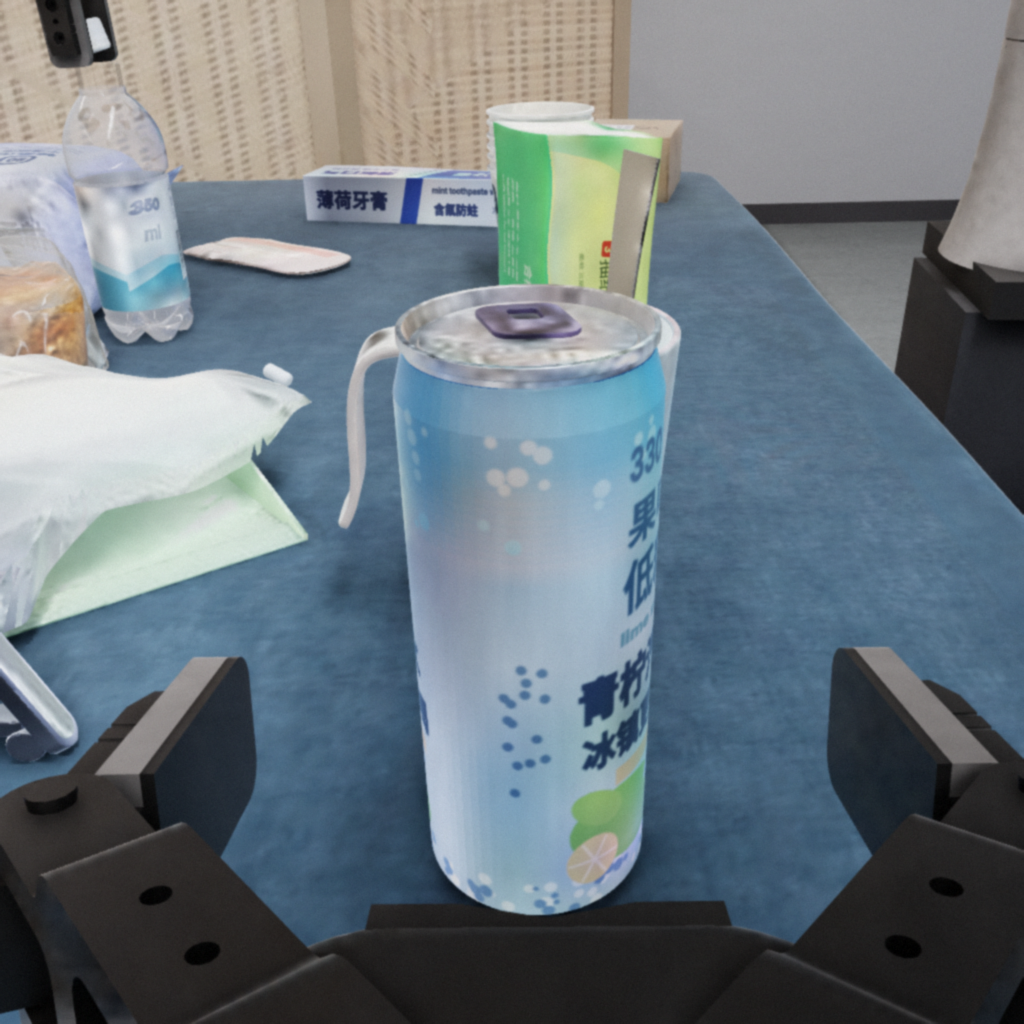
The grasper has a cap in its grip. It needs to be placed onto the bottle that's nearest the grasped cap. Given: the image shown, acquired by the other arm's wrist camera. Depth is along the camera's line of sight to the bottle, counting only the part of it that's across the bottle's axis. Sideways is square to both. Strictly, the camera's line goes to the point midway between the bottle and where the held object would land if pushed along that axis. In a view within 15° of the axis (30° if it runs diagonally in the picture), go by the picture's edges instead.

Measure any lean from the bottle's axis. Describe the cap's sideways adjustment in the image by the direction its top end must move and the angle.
Right, 13.0°
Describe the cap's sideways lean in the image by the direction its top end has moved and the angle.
Left, 13.0°
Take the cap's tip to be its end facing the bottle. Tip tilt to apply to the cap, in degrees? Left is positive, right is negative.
+13.0°
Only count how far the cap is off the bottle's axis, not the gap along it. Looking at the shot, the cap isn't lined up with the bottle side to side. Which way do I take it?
Right
